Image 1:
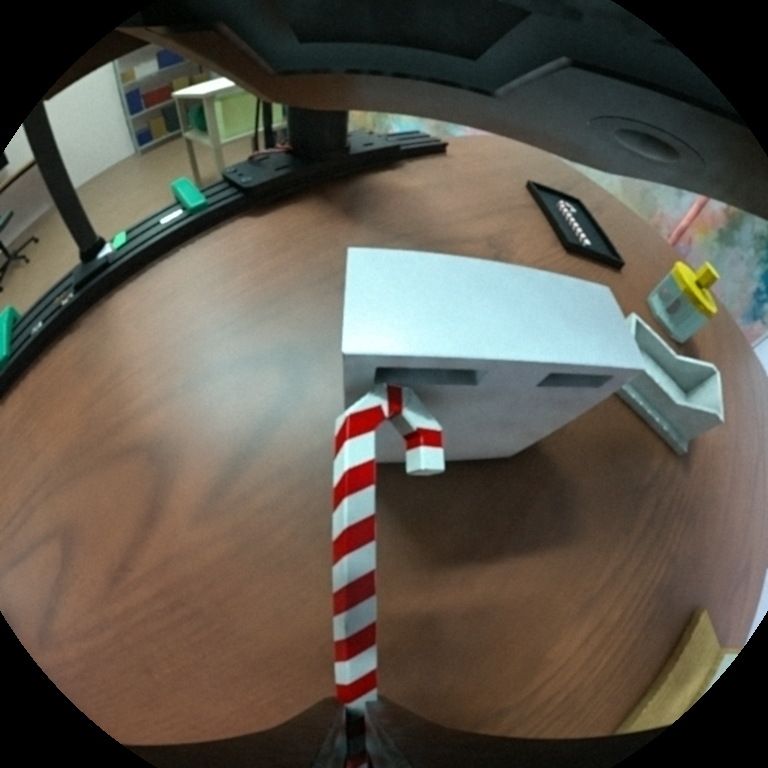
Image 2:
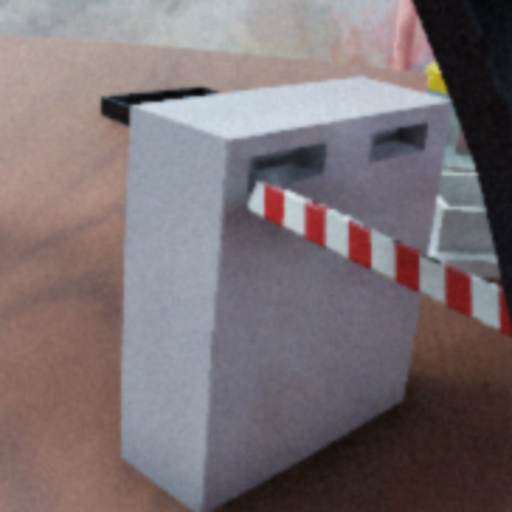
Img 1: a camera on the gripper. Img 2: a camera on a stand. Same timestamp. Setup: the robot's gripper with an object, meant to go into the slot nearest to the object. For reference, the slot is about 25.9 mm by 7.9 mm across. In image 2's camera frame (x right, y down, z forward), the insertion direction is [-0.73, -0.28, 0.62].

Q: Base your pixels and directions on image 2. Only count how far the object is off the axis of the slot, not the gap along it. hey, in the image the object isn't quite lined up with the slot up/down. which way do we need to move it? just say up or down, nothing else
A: up
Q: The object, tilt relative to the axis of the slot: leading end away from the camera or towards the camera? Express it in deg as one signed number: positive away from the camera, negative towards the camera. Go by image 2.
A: 0
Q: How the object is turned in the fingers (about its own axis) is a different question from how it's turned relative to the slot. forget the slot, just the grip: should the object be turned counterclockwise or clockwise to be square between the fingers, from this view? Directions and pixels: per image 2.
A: counterclockwise
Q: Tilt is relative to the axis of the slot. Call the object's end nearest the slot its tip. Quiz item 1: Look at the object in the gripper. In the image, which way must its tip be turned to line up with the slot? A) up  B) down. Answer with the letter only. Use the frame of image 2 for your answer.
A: B
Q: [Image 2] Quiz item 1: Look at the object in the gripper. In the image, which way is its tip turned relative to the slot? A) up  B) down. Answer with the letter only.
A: A
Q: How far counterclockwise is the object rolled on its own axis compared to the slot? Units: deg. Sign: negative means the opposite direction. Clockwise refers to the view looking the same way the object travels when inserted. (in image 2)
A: -24
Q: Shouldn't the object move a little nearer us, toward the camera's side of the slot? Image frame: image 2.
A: No
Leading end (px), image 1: (390, 390)
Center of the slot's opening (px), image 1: (431, 376)
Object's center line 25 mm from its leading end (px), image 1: (392, 498)
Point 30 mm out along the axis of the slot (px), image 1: (444, 513)
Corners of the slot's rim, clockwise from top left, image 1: (375, 366), (489, 370), (477, 385), (373, 383)
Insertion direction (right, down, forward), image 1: [-0.03, -0.89, 0.45]
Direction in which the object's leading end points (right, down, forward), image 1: [-0.01, -0.91, 0.42]
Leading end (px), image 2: (263, 196)
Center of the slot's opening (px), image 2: (289, 166)
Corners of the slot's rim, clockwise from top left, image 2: (250, 157), (327, 142), (324, 174), (247, 193)
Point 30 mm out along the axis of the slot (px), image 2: (397, 204)
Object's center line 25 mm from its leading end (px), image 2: (350, 237)
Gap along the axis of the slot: 0.9 mm
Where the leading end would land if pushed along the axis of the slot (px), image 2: (260, 195)
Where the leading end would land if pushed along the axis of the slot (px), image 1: (390, 386)
